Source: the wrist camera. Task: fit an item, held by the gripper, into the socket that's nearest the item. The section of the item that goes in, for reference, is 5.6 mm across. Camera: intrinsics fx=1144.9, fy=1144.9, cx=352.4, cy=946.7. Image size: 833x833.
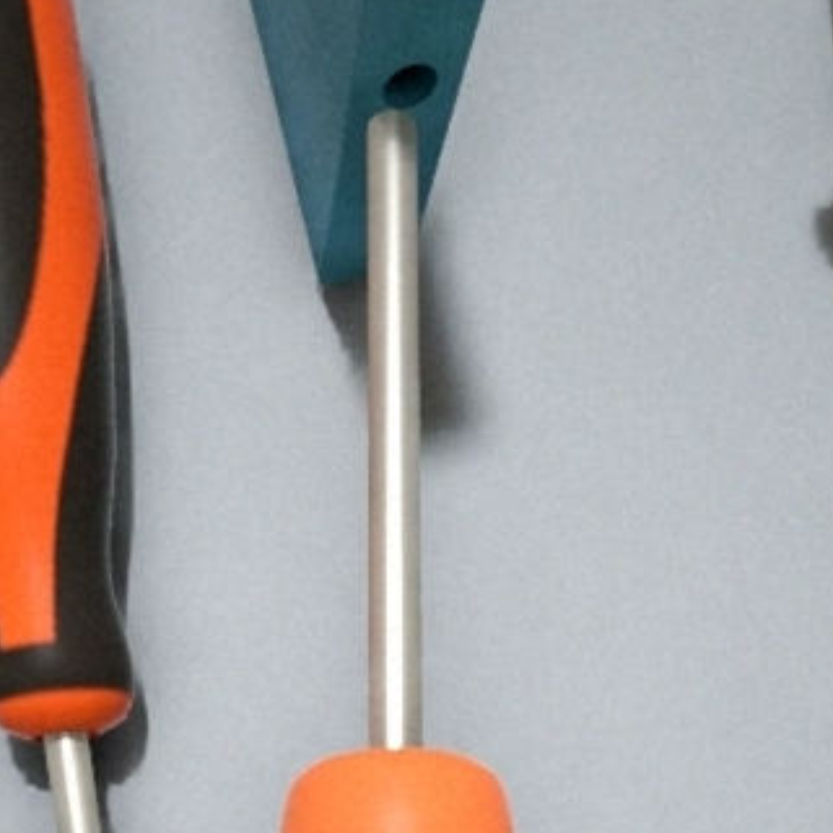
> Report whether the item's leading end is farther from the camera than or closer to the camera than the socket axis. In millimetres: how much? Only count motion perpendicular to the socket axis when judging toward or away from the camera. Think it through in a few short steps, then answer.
Leading end at [391, 129], socket at [409, 86]
Gap along the axis ≈ 5.3 mm
Pushed straight in, it lands at [380, 83]
Its miss has a component of 14.0 px closer to the camera
Scale that way ≈ 6.18 px/mm
Offset = 14.0 / 6.18 = 2.3 mm
Final answer: Closer, 2.3 mm
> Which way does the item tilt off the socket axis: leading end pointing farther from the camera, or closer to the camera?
Farther
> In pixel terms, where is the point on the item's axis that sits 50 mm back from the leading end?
[394, 540]
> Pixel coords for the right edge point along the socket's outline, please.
[437, 75]
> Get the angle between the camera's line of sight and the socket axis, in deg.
55 degrees
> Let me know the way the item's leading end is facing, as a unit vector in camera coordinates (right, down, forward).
[0.00, -0.99, 0.15]
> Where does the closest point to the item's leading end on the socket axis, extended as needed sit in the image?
[420, 131]
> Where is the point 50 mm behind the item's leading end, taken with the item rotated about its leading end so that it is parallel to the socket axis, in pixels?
[495, 556]
